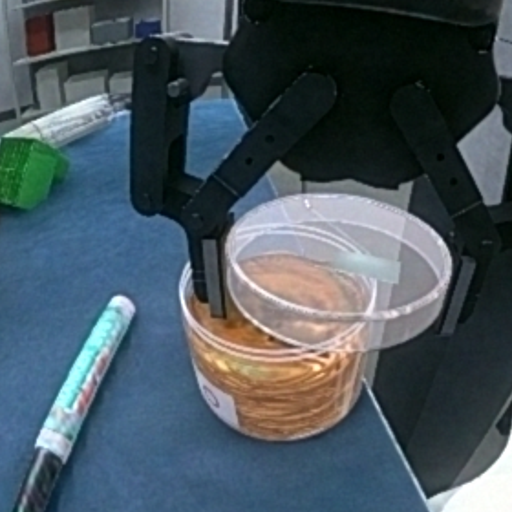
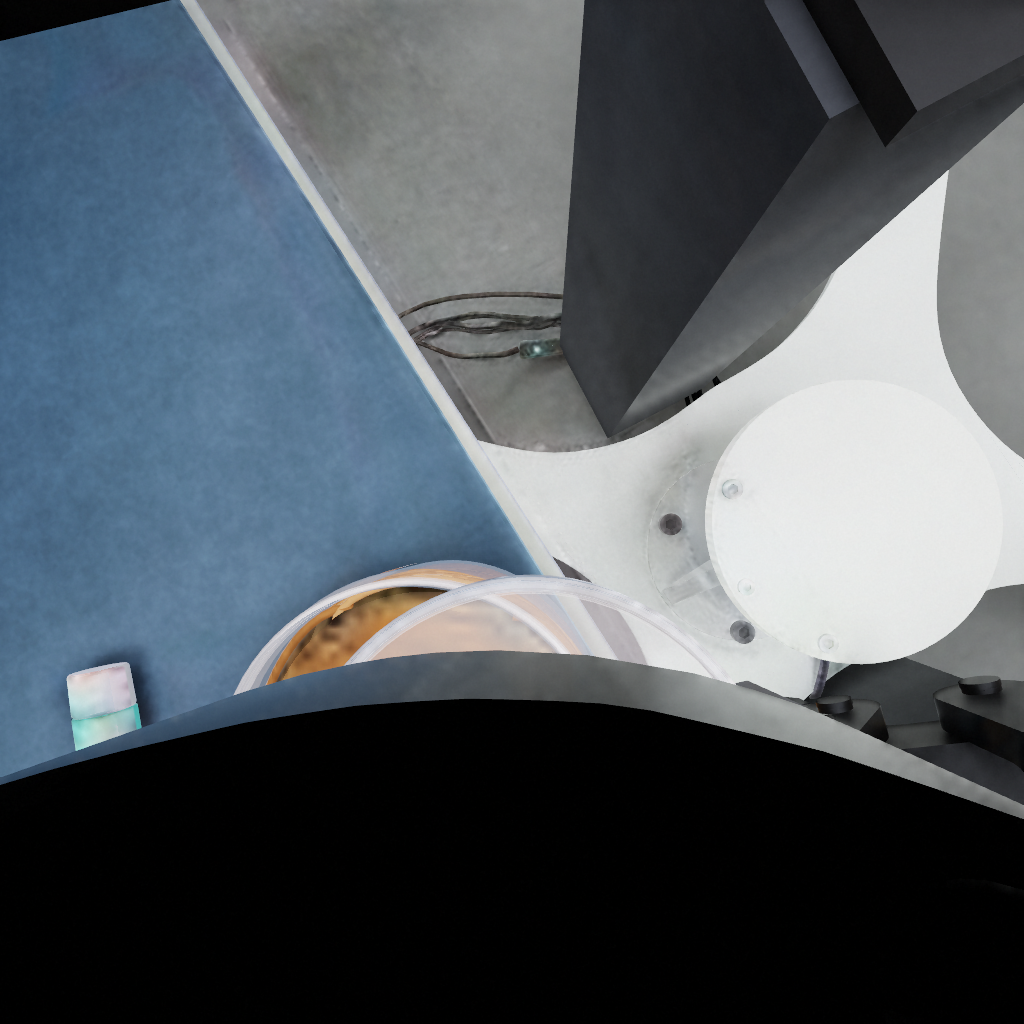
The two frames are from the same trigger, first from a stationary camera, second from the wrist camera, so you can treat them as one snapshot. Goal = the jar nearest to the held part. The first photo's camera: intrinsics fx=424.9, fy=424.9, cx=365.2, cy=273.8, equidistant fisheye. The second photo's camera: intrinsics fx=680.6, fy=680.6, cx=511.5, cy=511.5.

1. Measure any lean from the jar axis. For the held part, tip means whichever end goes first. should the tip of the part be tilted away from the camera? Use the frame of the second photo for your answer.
no
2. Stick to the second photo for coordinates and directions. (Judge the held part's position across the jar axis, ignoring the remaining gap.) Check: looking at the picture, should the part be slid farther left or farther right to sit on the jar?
Farther left
